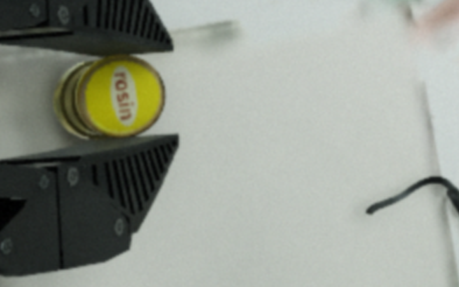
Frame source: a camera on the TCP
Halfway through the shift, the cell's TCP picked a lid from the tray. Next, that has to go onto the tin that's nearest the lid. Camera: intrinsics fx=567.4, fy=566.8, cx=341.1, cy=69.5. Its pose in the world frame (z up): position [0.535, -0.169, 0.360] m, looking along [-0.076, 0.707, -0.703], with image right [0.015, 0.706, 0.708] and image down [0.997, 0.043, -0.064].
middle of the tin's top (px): [108, 98]
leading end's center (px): [120, 96]
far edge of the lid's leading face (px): [161, 93]
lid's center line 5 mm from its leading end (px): [122, 96]
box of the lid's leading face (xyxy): [75, 56, 161, 137]
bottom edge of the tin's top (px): [111, 135]
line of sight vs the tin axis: 22.9°
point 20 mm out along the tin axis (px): [133, 97]
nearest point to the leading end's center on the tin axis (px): [114, 98]
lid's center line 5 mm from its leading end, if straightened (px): [126, 96]
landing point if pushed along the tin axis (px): [114, 97]
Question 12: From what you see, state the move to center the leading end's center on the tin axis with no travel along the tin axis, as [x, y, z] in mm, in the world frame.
[0.7, -2.2, 0.0]
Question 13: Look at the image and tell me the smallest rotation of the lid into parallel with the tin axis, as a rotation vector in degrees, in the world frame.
[-16, 0, 0]
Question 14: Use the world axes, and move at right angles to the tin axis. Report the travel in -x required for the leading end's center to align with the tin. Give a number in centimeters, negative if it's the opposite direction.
-0.07
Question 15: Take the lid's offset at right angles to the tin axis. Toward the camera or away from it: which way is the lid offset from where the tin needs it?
Away
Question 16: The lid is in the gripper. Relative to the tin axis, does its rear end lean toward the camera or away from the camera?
toward
